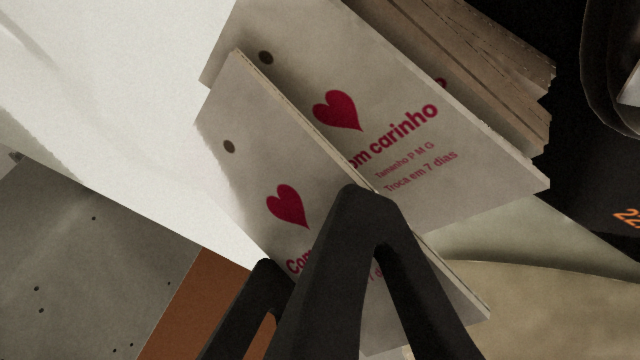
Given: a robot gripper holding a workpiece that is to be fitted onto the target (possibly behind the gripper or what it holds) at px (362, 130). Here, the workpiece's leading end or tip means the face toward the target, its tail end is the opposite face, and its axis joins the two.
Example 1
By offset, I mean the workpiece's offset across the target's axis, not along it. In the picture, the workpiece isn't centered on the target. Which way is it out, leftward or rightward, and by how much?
Leftward, 2.6 mm
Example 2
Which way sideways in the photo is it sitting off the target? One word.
left
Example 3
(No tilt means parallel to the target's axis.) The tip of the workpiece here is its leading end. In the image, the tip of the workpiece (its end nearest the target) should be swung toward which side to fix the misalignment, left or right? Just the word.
left
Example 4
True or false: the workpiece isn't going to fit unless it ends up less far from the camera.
True
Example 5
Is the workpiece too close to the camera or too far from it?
Too far
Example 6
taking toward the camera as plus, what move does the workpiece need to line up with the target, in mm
+19.2 mm
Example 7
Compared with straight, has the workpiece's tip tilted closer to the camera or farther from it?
Farther from the camera.
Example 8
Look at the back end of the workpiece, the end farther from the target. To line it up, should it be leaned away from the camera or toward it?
Away
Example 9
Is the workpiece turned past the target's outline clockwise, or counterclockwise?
counterclockwise
